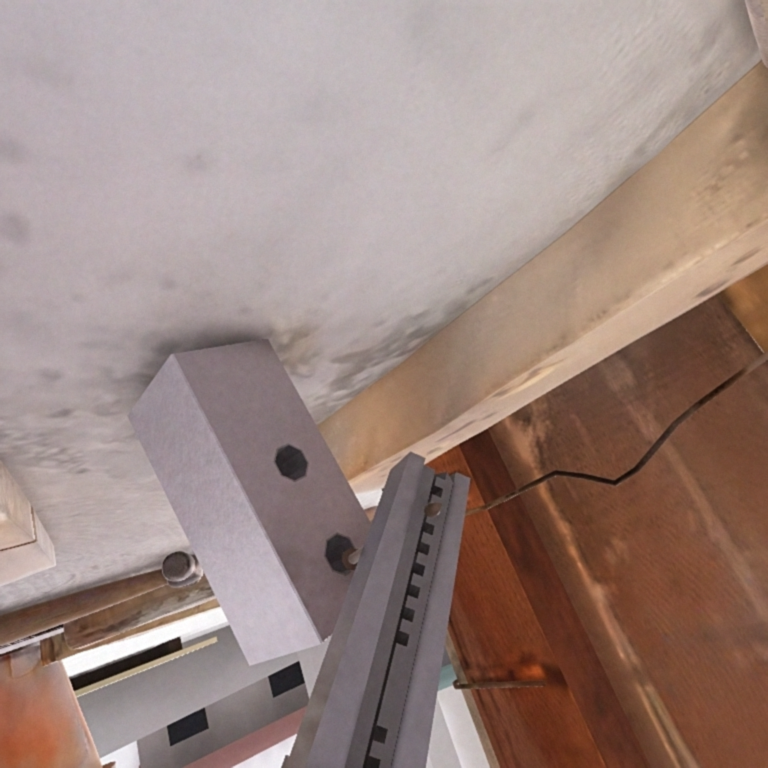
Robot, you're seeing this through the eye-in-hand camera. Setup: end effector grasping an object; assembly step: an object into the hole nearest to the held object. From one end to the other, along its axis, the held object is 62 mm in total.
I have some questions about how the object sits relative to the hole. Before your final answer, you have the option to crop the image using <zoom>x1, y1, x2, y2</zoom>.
<zoom>300, 520, 420, 640</zoom>
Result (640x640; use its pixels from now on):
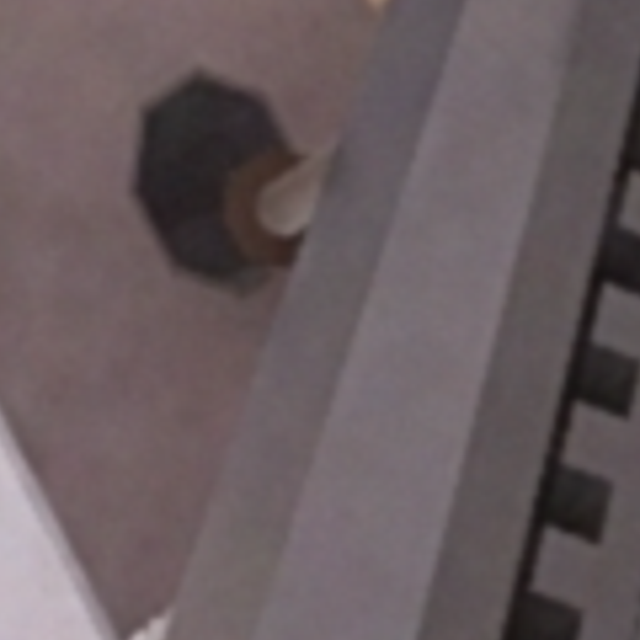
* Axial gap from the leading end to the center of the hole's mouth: 3.4 mm
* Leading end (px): (275, 211)

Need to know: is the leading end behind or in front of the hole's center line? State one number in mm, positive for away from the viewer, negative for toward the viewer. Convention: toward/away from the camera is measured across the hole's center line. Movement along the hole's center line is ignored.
0.1
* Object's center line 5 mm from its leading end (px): (301, 195)
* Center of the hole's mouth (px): (220, 180)

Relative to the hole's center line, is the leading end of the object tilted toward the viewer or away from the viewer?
Away
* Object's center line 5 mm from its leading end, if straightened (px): (330, 186)
